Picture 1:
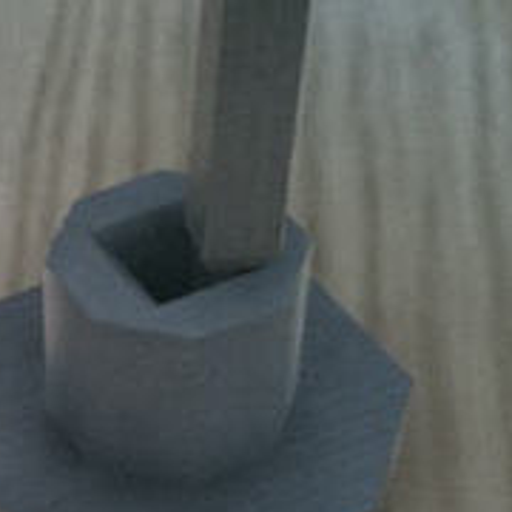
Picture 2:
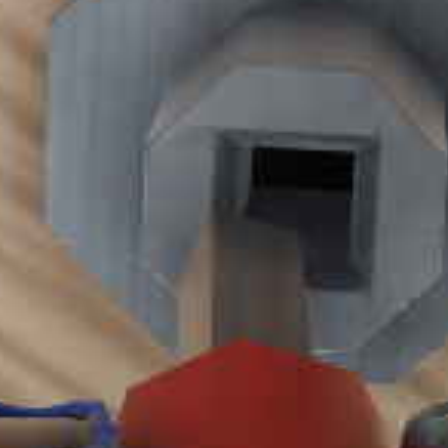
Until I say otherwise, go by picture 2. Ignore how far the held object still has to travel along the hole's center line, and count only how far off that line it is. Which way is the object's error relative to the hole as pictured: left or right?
Left
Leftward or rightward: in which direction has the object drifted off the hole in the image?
Leftward
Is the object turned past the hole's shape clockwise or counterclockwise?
clockwise
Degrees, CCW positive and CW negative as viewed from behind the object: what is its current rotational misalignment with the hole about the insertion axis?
-17°
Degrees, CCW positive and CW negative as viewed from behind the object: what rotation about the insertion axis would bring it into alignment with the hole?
17°
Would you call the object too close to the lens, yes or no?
No
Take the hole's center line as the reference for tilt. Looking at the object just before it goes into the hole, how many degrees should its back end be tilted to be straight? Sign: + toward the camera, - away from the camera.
+4°
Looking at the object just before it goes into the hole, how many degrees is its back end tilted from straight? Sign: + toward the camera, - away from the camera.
-4°
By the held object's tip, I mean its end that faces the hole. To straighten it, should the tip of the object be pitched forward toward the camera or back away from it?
The tip should be pitched back away from the camera.
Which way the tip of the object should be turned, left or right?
It should be turned to the right.
